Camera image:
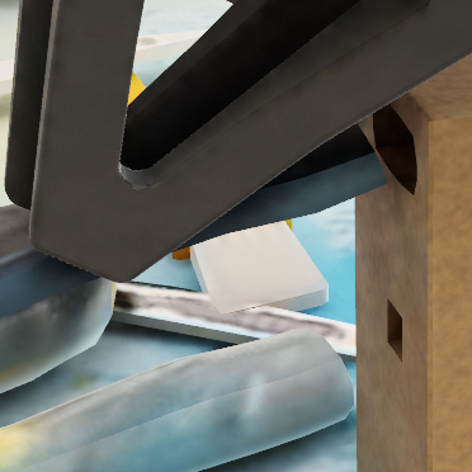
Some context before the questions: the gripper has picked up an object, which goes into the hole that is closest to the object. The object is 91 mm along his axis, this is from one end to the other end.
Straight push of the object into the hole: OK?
No. Tilt the object's back end 16° toward the top of the picture and 13° to the near side, pivoting on its leading end. Then slide it straight in.
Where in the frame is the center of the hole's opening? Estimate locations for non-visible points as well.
(394, 143)
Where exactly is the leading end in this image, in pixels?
(371, 147)
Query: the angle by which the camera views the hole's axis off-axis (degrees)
74
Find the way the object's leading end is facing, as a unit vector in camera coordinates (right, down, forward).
[0.91, -0.39, 0.13]
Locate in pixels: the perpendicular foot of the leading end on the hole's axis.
(370, 146)
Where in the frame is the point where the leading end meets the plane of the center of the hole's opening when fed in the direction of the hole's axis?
(395, 144)
